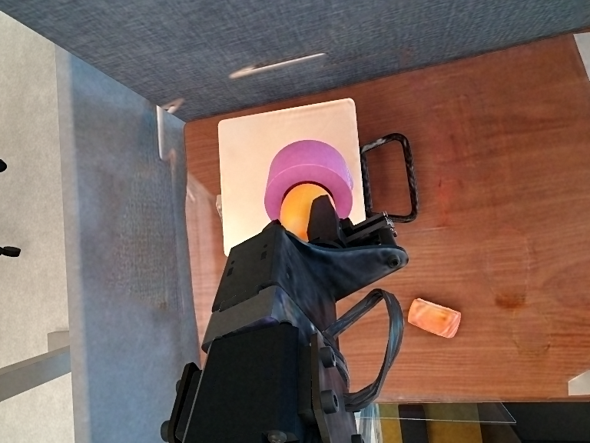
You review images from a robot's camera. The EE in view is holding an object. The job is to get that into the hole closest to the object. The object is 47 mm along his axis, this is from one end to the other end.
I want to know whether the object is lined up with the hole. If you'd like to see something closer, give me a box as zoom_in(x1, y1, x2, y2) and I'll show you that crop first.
zoom_in(240, 130, 410, 300)
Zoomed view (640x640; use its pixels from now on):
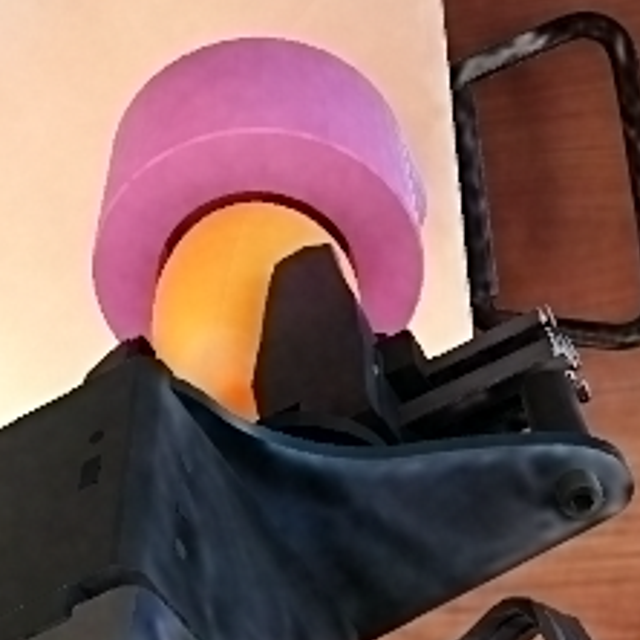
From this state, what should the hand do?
Swing the object's rear end 8 degrees right and 18 degrees away from the camera, pivoting on its leading end. Shift the object 1 mm left. Then slide it straight in.
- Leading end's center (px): (261, 298)
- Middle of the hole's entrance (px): (257, 278)
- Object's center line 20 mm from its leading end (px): (245, 332)
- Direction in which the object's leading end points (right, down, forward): [0.17, -0.32, 0.93]
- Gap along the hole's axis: 6 mm
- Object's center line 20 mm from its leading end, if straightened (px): (261, 365)
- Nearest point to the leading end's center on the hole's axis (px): (257, 298)
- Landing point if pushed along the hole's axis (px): (261, 279)
